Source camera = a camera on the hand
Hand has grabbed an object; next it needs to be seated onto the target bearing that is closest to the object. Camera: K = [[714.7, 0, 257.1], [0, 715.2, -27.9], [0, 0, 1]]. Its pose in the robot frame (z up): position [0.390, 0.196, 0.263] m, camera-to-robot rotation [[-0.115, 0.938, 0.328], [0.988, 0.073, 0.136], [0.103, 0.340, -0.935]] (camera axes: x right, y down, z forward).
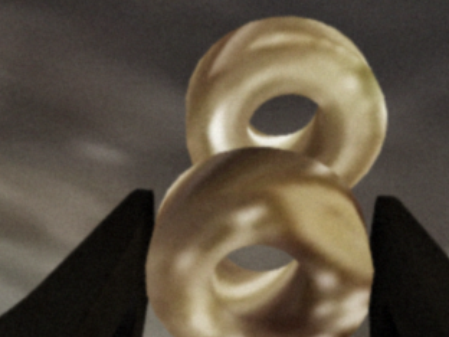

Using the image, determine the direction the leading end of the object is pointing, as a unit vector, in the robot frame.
[-0.01, 0.14, -0.99]
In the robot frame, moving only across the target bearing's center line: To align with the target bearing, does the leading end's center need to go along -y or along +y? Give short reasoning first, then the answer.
Move right ≈ 8.5 mm, along [-0.29, 0.96, 0.00]
Move to the far side ≈ -0.4 mm, along [0.96, 0.29, 0.00]
y: 8.5 × 0.96 + -0.4 × 0.29 = 8.0 mm
Answer: +y
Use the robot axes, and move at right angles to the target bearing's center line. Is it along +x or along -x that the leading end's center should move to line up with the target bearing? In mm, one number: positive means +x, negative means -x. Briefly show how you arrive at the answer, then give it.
Move right ≈ 8.5 mm, along [-0.29, 0.96, 0.00]
Move to the far side ≈ -0.4 mm, along [0.96, 0.29, 0.00]
x: 8.5 × -0.29 + -0.4 × 0.96 = -2.8 mm
Answer: -2.8
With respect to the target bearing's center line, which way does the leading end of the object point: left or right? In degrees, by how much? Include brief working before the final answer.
Leading end at x=260, y=237
10 mm back along its center line: x=258, y=283
If it were straight, that would be at x=268, y=283
The difference has a component of 9.2 px left
At about 6.78 px/mm, that's 9.2 / 6.78 = 1.4 mm
Its tail end leans asin(1.4 / 10) = 8° that way, so its leading end points right
Answer: 8 degrees right
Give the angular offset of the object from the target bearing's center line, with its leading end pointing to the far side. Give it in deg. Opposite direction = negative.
2
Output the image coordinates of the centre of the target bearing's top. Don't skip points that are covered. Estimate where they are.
x=287, y=129
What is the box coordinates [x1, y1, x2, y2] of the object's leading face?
[156, 147, 366, 318]
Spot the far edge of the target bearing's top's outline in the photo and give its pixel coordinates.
x=303, y=211
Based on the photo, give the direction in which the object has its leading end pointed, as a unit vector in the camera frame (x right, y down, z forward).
[0.04, -0.34, 0.94]
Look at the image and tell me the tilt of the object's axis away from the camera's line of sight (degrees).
40
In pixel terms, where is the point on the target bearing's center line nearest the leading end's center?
x=312, y=223
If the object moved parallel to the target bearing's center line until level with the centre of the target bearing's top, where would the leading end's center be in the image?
x=245, y=140
